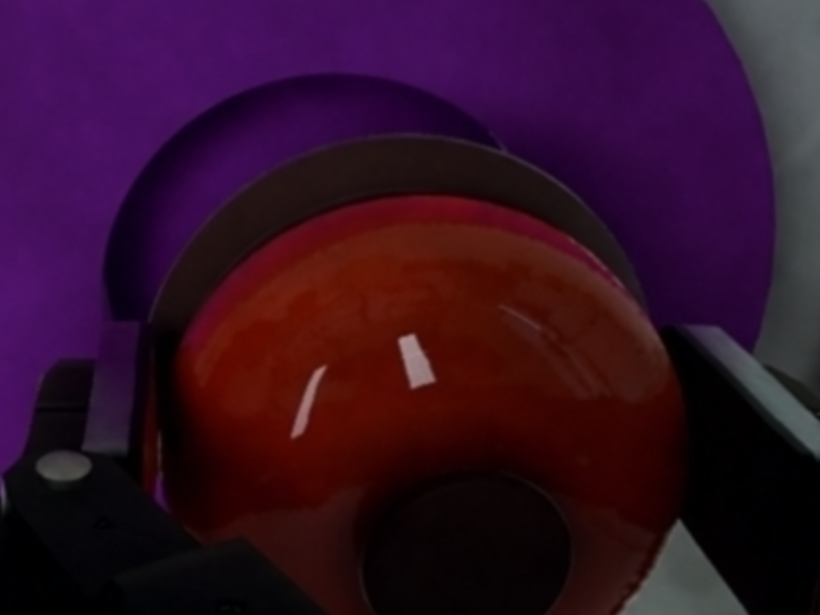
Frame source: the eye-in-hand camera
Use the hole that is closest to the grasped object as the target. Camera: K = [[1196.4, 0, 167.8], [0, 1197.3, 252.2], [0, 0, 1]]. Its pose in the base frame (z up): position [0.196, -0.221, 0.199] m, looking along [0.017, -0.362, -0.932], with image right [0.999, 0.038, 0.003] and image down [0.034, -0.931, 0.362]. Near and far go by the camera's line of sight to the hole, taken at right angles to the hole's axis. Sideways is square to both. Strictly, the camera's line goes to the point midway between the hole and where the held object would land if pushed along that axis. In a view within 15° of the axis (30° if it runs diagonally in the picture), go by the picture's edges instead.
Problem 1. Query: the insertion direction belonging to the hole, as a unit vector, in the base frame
[0.00, 0.00, -1.00]
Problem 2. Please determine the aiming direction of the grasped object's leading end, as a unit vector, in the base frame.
[-0.01, -0.01, -1.00]
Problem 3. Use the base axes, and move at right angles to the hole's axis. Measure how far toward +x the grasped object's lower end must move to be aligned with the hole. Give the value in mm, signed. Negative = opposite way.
-6.0
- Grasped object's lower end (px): (388, 379)
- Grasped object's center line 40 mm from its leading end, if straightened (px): (452, 547)
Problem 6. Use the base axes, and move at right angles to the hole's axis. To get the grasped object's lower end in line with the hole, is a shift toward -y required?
No
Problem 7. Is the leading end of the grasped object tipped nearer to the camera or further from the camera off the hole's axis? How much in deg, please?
Further, 1°
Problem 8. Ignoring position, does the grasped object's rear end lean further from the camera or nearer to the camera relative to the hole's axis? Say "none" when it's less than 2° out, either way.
none
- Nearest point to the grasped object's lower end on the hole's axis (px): (346, 370)
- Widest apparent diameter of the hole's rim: 455 px
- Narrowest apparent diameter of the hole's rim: 417 px
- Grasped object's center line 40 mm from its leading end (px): (455, 543)
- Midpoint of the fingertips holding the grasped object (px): (391, 371)
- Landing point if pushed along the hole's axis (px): (360, 307)
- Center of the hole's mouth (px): (324, 299)
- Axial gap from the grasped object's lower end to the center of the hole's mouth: 25.1 mm
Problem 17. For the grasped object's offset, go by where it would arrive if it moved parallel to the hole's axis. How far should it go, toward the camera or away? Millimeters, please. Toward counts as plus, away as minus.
+3.4 mm
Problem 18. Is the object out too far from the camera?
Yes
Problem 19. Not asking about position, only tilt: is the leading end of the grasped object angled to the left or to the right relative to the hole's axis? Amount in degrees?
Left, 1°
